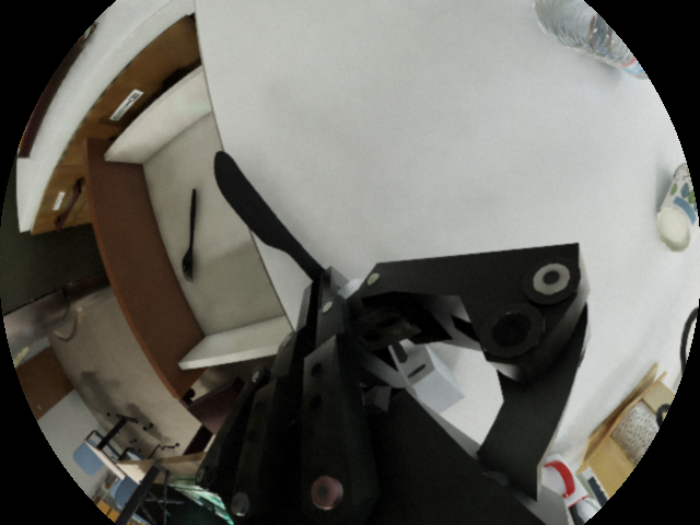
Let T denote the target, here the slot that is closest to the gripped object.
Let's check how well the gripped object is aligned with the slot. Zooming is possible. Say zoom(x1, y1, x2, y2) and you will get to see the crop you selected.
zoom(360, 320, 470, 430)
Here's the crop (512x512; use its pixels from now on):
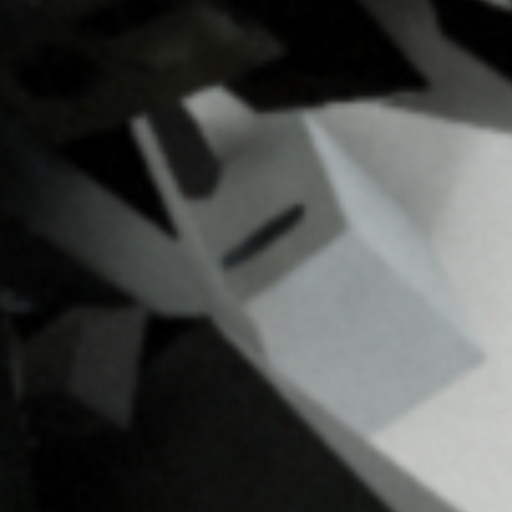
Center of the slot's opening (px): (262, 238)
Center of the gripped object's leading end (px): (209, 191)
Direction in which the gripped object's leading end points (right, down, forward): [0.67, 0.72, 0.19]
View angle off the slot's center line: 53 degrees
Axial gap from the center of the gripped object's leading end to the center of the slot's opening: 13.6 mm
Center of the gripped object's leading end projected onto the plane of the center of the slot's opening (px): (268, 245)
